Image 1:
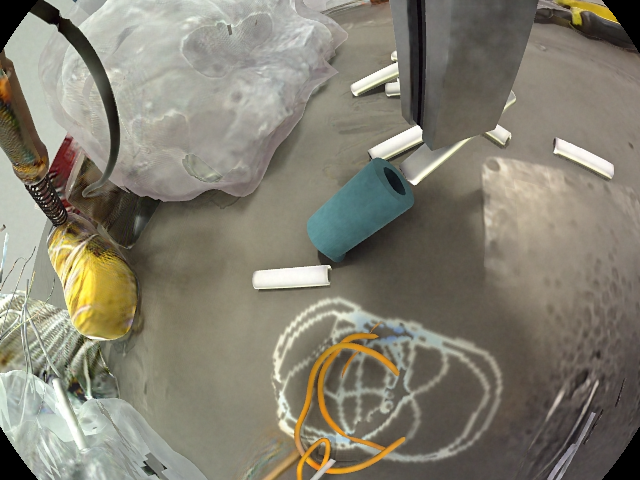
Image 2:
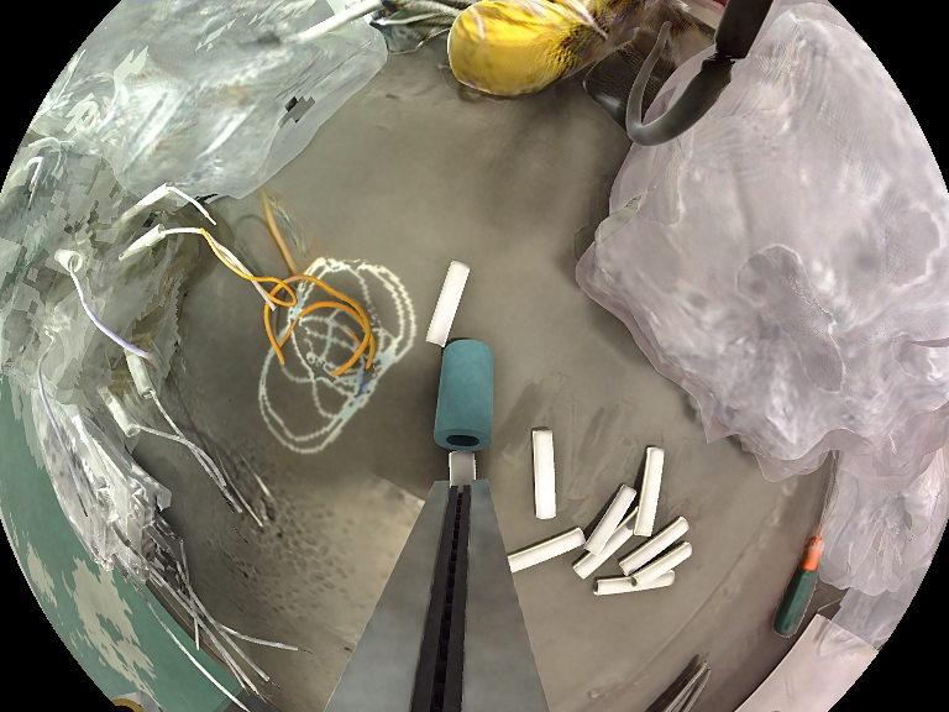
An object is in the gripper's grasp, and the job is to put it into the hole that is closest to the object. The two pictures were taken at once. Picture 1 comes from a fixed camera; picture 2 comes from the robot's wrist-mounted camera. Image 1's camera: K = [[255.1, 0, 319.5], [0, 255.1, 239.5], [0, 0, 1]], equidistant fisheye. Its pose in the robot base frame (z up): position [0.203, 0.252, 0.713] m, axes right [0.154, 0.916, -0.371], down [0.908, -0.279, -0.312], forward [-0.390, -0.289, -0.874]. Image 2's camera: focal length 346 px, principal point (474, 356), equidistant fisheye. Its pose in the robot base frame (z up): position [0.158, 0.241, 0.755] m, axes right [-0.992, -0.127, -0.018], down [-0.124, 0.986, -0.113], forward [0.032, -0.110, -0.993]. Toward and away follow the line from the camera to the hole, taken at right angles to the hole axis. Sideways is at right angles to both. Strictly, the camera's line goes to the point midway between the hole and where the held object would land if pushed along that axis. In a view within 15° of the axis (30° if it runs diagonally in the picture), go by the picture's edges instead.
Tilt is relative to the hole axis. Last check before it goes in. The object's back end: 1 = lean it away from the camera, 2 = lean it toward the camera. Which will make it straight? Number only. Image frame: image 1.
2
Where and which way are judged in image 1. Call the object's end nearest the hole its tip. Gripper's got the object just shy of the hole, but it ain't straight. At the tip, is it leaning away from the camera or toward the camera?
Toward
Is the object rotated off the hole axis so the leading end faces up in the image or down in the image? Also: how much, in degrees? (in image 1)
1° down
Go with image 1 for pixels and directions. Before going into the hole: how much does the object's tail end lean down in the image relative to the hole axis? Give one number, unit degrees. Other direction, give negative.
-1
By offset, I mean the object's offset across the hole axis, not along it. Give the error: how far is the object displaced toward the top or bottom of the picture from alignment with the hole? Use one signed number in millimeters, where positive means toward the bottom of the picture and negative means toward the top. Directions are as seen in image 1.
+1 mm
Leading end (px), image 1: (406, 175)
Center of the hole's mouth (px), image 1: (394, 180)
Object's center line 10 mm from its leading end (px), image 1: (431, 154)
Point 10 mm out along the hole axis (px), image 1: (419, 160)
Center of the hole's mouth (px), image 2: (462, 440)
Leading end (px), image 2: (461, 452)
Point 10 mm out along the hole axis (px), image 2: (460, 470)
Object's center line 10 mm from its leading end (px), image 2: (462, 484)
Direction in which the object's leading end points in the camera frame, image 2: [-0.05, -0.85, 0.52]
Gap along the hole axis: 4 mm
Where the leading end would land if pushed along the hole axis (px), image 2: (462, 442)
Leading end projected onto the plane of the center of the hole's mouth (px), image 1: (397, 182)
